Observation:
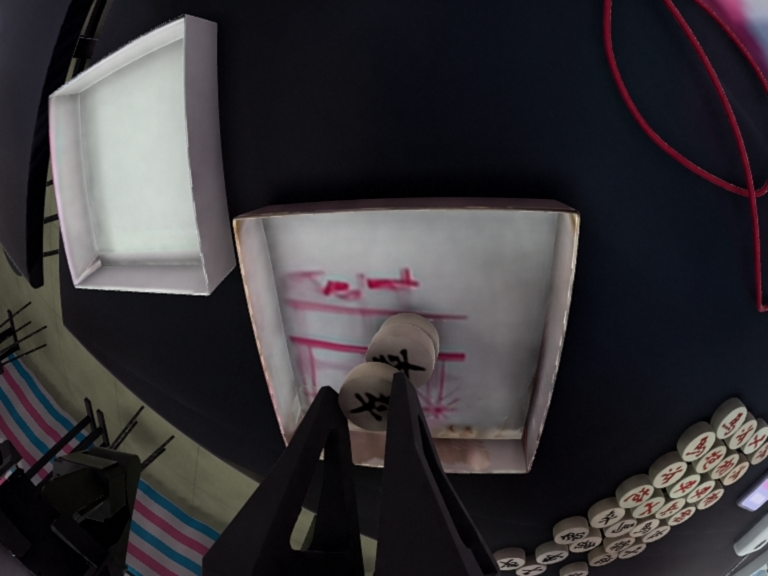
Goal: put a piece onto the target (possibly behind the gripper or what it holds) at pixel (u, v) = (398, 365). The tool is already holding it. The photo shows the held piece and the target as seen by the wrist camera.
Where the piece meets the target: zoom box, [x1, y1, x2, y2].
[300, 270, 470, 440]
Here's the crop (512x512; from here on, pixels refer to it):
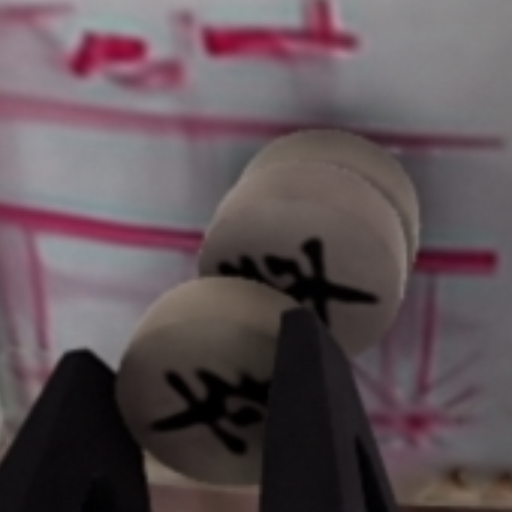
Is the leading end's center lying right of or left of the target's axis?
Left
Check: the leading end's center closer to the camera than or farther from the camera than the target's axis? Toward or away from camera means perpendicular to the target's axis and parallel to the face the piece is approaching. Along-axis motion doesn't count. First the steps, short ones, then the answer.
Leading end at (234, 361), target at (297, 288)
Gap along the axis ≈ 3.3 mm
Pushed straight on, it lands at (239, 346)
Its miss has a component of 71.9 px farther from the camera
Scale that way ≈ 6.12 px/mm
Offset = 71.9 / 6.12 = 11.7 mm
Answer: Farther
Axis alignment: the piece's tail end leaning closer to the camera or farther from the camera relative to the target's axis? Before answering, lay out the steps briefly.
If it were straight, the piece would be seen about 40° from end-on
It's seen about 36° from end-on
Its tail end leans 40 - 36 = 4° closer to the camera, so its leading end points farther from the camera
Answer: Closer
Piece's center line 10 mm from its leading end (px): (218, 406)
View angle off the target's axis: 35°
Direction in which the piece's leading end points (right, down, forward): [0.17, -0.30, 0.94]
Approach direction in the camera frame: [0.18, -0.36, 0.91]
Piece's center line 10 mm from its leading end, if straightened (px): (217, 410)
